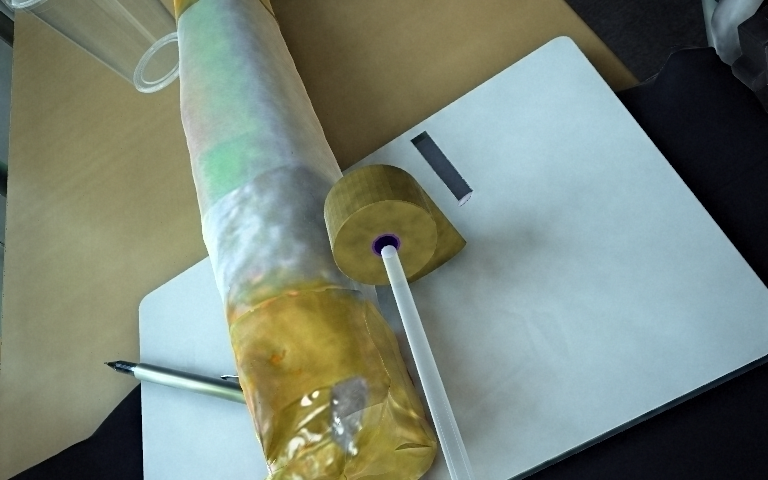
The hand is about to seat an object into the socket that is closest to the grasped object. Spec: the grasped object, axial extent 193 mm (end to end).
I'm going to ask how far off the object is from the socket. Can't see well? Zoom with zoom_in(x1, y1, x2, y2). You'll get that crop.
zoom_in(320, 200, 450, 330)
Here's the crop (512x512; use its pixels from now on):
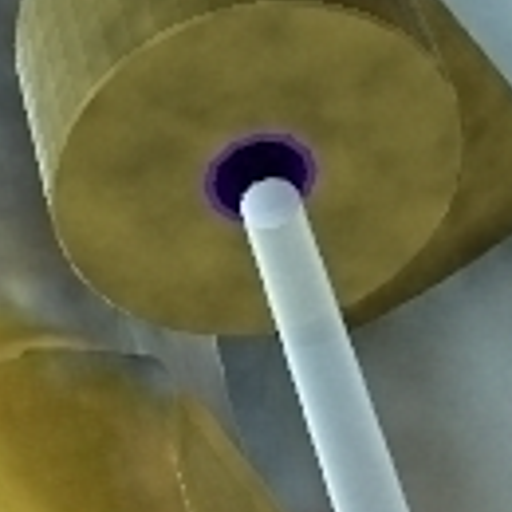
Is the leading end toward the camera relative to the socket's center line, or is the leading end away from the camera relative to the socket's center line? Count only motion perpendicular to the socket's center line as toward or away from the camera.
Toward
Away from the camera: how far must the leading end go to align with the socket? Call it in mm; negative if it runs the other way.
3.6
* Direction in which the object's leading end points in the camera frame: [-0.17, -0.51, 0.84]
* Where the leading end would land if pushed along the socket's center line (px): (253, 151)
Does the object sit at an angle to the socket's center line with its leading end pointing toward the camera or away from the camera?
Away
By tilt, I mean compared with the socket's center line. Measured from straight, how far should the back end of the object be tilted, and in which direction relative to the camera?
7°, away from the camera
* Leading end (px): (270, 204)
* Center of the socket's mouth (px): (260, 178)
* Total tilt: 7°
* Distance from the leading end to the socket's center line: 3.6 mm
